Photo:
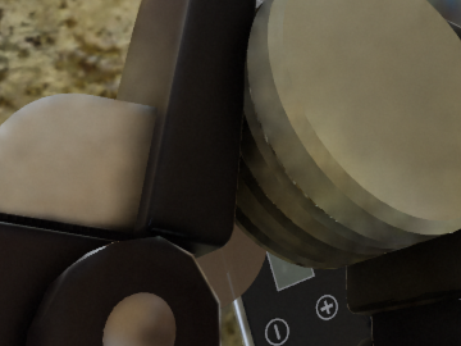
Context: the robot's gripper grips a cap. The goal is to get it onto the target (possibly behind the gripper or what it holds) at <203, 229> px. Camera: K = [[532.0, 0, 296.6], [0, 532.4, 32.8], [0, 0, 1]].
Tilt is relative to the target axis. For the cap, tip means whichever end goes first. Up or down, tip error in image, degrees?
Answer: Down 7°
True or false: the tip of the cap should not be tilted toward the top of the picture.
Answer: False
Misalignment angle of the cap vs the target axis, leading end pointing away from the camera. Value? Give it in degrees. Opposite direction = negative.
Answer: -7
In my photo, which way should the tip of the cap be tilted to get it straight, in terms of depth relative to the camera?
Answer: Away from the camera
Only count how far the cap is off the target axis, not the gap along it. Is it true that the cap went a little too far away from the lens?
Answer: Yes
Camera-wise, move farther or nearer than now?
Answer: Nearer
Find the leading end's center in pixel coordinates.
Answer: x=307, y=135
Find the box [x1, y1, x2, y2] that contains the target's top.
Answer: [128, 154, 269, 313]
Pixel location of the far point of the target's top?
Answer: x=266, y=207
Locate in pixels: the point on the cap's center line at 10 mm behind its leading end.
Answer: x=358, y=103
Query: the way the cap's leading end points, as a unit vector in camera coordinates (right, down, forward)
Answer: [-0.56, 0.49, 0.67]
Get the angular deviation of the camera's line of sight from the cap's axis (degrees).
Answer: 42
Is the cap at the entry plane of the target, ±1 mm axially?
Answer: no
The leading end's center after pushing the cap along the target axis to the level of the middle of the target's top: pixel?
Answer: x=203, y=178
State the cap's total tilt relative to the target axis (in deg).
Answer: 10
